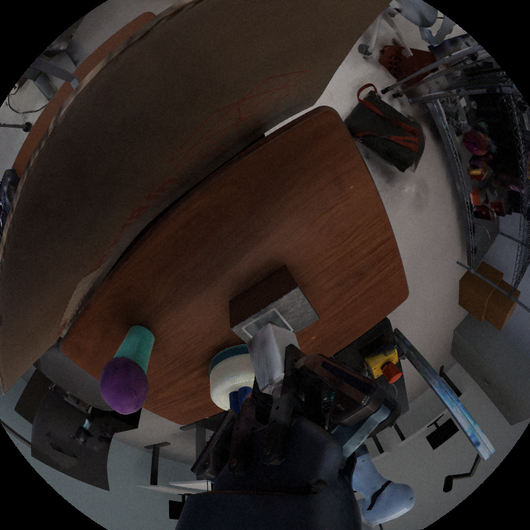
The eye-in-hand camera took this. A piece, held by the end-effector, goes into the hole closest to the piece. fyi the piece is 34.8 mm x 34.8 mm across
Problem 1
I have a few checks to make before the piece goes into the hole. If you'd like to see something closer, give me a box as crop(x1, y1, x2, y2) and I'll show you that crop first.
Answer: crop(190, 260, 340, 410)
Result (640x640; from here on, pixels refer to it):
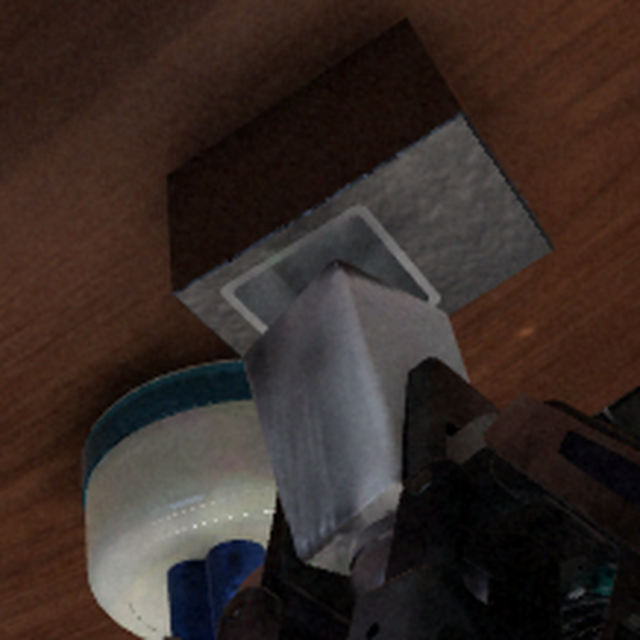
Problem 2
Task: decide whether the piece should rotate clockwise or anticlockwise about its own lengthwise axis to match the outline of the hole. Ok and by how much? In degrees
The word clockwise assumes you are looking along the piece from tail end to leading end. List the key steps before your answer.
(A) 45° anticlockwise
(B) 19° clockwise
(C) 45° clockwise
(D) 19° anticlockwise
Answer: Across its leading end, its midline runs from (299, 381) to (394, 284)
Matched to the hole, that would run from (282, 371) to (409, 295)
So it's rolled about 19° anticlockwise
=> B
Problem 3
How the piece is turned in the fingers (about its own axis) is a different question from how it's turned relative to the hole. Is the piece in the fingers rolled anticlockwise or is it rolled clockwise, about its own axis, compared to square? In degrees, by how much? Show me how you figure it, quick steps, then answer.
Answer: Across its leading end, its midline runs from (299, 381) to (394, 284)
Square in the fingers, that would run from (293, 378) to (399, 287)
So it's rolled about 6° anticlockwise
=> anticlockwise, 6°
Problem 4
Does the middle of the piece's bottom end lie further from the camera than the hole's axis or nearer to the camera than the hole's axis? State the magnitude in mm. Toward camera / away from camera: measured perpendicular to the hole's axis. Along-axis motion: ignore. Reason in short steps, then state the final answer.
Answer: Leading end at (345, 334), hole at (334, 296)
Gap along the axis ≈ 25.7 mm
Pushed straight in, it lands at (325, 263)
Its miss has a component of 34.1 px nearer to the camera
Scale that way ≈ 2.92 px/mm
Offset = 34.1 / 2.92 = 11.7 mm
=> nearer, 11.7 mm
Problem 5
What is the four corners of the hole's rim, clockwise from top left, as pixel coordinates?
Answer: (229, 291), (358, 212), (432, 300), (312, 369)
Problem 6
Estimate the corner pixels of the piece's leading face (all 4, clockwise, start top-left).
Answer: (333, 253), (449, 311), (355, 403), (238, 355)
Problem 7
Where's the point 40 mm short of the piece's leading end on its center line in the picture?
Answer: (385, 471)
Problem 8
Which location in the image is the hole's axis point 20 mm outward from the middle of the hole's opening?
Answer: (349, 351)
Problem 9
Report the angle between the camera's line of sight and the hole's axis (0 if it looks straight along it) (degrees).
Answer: 43°
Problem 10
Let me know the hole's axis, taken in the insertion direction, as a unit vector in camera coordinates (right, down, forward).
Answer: [-0.17, -0.41, 0.90]
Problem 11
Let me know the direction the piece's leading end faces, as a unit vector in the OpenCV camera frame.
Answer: [-0.17, -0.40, 0.90]
